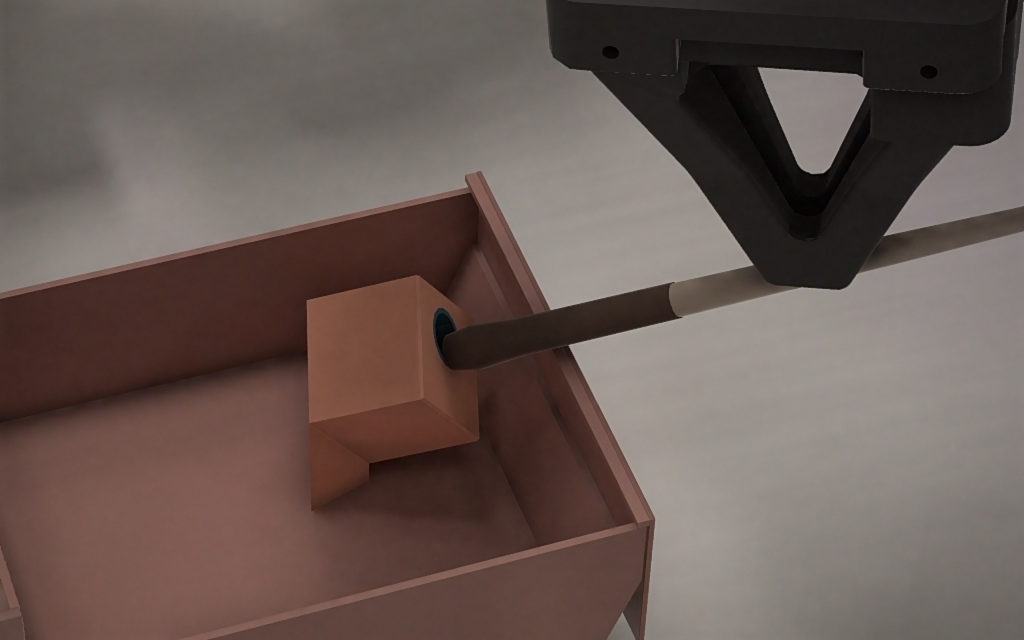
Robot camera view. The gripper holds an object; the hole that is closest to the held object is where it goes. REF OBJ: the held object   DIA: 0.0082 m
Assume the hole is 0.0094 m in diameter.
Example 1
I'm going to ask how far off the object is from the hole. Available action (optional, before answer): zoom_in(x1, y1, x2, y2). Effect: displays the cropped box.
zoom_in(370, 240, 600, 470)
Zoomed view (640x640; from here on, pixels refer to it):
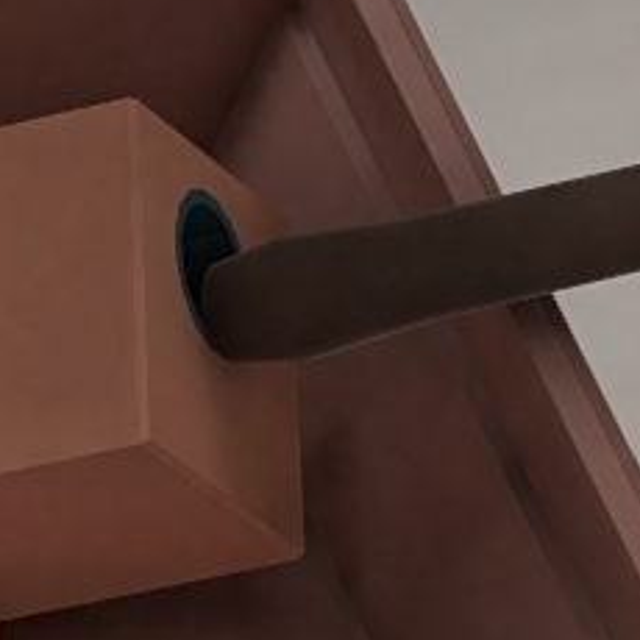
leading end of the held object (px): [226, 314]
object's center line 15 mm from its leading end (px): [428, 267]
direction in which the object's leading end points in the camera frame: [-0.88, 0.21, 0.43]
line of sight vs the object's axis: 63 deg
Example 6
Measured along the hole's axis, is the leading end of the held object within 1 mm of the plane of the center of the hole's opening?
yes
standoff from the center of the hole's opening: 0.6 mm
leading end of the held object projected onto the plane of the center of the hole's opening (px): [218, 316]
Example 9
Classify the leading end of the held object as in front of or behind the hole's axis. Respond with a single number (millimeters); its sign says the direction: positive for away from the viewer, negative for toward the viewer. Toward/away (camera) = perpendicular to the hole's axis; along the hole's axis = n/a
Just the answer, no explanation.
-0.6
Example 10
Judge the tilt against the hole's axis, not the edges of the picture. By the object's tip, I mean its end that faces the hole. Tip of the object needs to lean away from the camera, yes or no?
No
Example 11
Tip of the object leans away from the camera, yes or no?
Yes
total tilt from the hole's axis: 4 deg
